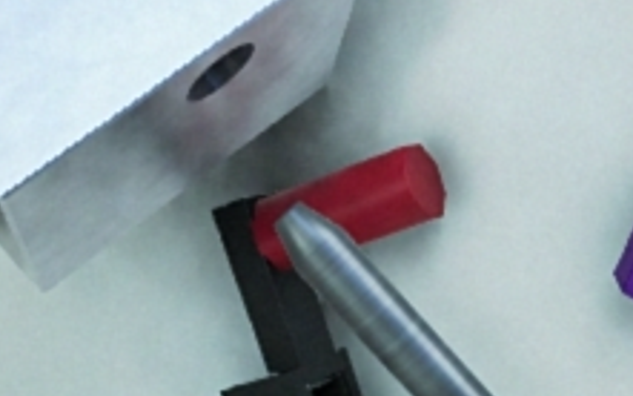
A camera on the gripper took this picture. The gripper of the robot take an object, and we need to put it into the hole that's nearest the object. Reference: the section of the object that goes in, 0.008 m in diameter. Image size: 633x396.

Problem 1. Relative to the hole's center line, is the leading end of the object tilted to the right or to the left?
left
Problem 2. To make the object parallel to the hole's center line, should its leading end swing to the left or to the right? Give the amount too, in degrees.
right, 2°
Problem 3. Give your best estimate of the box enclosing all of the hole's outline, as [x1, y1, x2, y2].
[186, 43, 254, 101]
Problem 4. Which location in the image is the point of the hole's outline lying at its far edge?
(227, 82)
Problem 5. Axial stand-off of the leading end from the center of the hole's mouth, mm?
19 mm
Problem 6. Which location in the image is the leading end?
(286, 213)
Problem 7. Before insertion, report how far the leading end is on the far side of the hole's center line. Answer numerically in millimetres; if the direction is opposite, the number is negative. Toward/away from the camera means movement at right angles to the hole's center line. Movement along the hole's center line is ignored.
-1
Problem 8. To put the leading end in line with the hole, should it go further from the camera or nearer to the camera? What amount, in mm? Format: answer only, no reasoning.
further, 1 mm
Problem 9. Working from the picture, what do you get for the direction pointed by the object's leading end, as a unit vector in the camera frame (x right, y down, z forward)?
[-0.66, -0.73, -0.18]
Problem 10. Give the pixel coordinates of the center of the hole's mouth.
(220, 72)
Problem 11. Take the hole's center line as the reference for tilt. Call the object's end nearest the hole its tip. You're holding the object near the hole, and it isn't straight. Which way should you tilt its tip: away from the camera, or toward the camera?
away
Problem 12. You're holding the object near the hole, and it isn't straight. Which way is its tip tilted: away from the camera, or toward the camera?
toward
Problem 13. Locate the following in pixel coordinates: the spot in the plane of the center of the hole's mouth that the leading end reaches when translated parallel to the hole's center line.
(188, 97)
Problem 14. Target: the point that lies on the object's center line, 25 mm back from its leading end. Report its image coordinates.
(418, 358)
